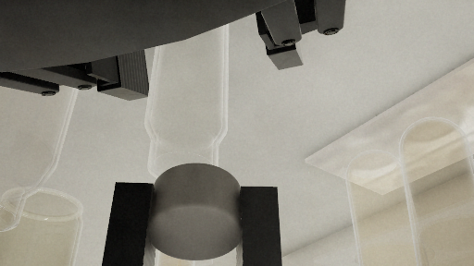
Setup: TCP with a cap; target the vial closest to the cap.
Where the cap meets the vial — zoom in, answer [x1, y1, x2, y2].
[120, 96, 290, 266]
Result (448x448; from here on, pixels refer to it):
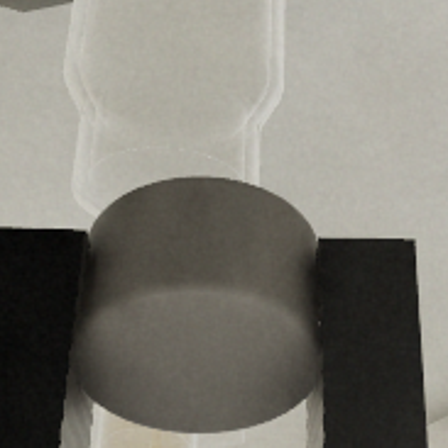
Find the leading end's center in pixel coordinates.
(203, 251)
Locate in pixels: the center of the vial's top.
(165, 207)
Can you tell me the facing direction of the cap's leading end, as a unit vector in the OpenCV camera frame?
[-0.01, -0.68, 0.74]
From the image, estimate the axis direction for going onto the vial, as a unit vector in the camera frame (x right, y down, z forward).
[-0.01, -0.82, 0.57]
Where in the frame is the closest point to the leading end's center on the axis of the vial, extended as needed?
(163, 237)
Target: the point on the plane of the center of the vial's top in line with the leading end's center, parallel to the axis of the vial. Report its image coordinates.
(204, 221)
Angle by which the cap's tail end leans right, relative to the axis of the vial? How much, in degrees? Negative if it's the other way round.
-0.9
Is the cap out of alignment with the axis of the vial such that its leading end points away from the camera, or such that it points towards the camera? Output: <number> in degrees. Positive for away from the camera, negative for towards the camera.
12.5
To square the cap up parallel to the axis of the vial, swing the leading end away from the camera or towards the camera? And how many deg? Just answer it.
12.5 degrees towards
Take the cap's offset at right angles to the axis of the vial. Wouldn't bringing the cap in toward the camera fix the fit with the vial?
Yes
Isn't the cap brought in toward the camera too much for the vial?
No
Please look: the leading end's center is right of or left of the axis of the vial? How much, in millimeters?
3.5 mm right
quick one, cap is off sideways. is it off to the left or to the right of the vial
to the right
